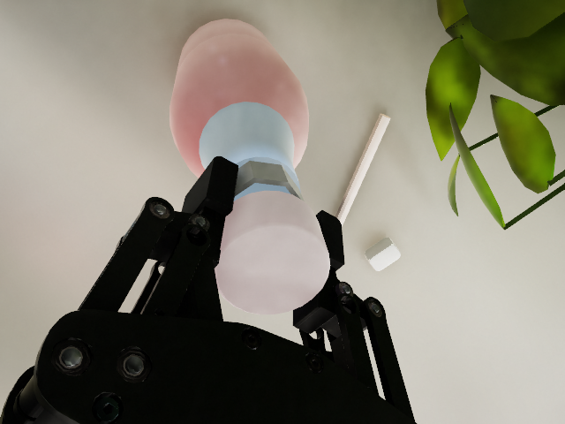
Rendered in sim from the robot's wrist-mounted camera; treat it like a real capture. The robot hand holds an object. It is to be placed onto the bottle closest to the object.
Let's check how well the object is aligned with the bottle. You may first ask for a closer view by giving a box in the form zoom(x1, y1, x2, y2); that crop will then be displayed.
zoom(160, 150, 340, 330)
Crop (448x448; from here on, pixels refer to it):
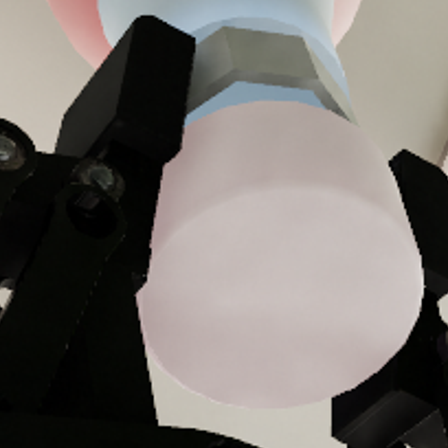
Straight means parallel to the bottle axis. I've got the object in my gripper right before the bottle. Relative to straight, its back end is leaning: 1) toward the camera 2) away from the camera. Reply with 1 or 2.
2
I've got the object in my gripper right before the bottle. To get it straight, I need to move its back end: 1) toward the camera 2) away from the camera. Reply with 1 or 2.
1
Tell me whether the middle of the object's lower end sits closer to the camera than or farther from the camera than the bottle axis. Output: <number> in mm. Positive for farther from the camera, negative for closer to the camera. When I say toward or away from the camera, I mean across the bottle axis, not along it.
+5
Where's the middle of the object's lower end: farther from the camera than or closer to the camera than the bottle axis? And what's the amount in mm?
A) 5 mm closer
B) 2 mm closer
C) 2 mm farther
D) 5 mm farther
D
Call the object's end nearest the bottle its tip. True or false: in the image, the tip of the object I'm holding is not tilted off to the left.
True
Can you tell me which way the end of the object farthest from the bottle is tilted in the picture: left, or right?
Left
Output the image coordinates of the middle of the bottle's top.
[257, 167]
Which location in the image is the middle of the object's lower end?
[266, 216]
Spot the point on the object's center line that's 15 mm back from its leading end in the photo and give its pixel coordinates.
[280, 299]
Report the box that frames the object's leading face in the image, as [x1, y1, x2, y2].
[132, 100, 398, 320]
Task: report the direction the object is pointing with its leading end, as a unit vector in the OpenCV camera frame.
[-0.12, -0.52, 0.85]
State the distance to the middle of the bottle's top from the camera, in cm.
13.9 cm
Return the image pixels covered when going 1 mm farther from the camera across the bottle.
7.9
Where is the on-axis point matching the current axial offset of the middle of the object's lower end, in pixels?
[259, 176]
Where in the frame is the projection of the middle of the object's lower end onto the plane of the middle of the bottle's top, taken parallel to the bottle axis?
[264, 207]
